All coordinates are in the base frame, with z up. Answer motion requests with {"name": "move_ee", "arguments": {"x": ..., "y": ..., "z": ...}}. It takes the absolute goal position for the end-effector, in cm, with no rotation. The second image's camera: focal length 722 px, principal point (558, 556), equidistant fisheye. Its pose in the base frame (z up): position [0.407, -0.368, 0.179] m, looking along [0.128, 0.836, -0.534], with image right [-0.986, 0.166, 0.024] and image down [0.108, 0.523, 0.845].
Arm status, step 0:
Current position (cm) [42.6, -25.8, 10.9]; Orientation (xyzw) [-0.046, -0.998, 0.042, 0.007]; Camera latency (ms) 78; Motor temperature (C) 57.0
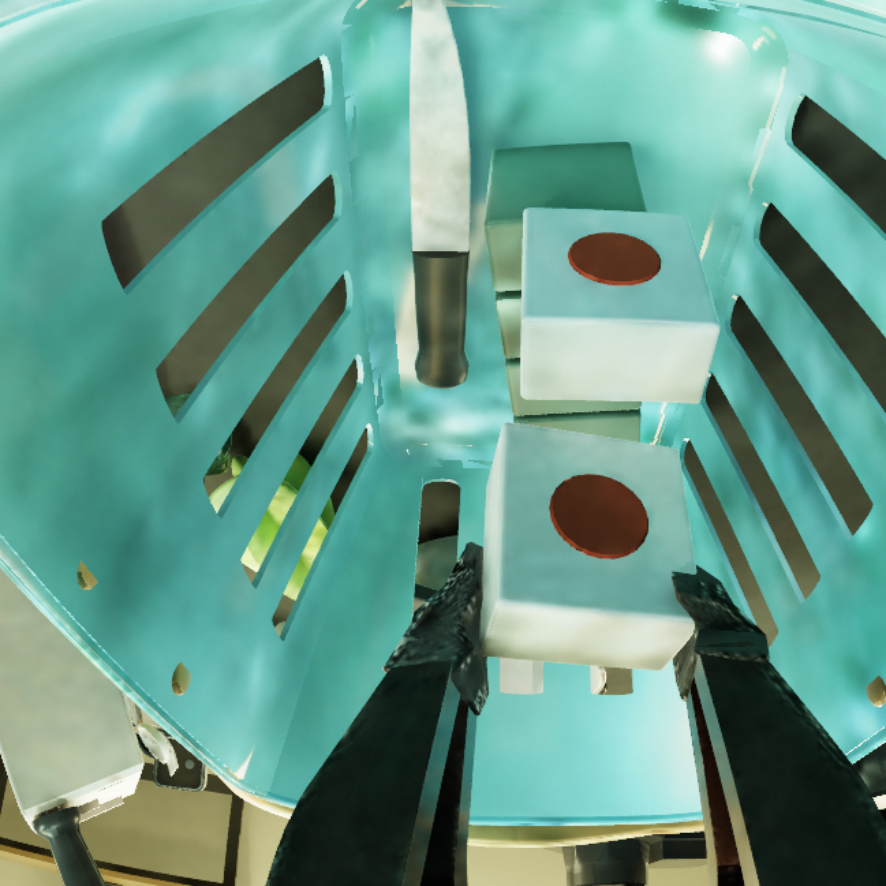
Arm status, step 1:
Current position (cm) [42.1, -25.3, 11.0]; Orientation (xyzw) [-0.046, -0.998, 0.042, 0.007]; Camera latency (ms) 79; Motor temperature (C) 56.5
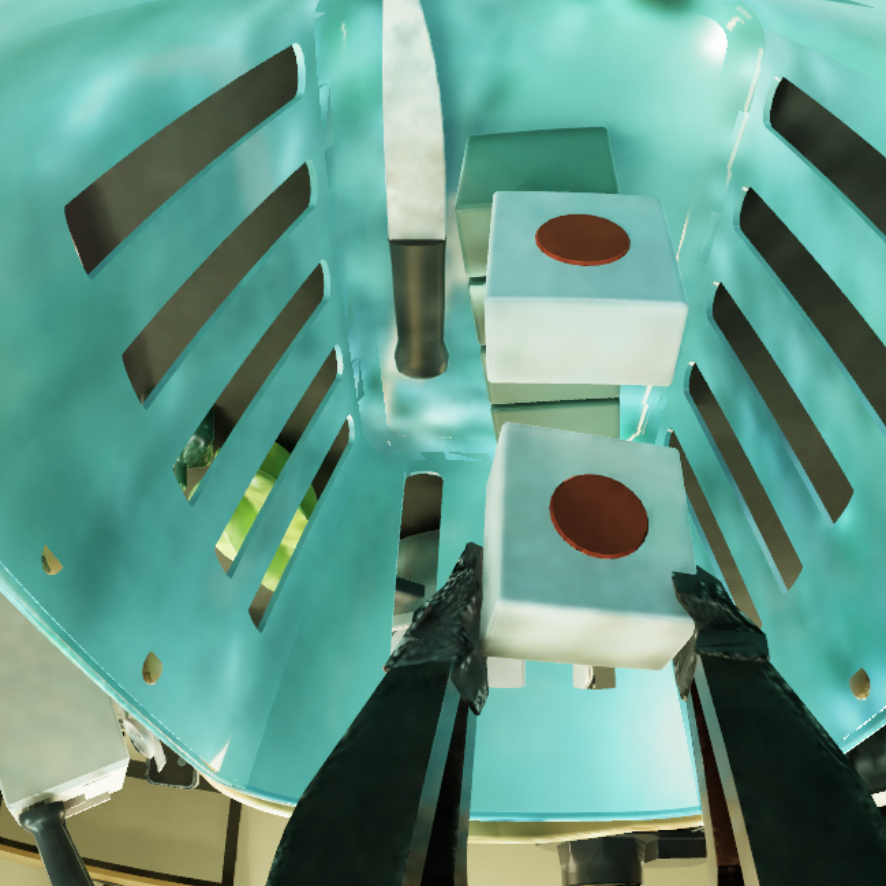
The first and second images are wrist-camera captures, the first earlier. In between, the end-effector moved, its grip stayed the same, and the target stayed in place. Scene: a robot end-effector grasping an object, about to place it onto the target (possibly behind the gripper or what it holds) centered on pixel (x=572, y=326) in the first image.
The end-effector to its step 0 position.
{"name": "move_ee", "arguments": {"x": 42.6, "y": -25.8, "z": 10.9}}
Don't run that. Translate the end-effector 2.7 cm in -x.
{"name": "move_ee", "arguments": {"x": 39.4, "y": -25.3, "z": 11.0}}
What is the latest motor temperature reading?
56.5 C
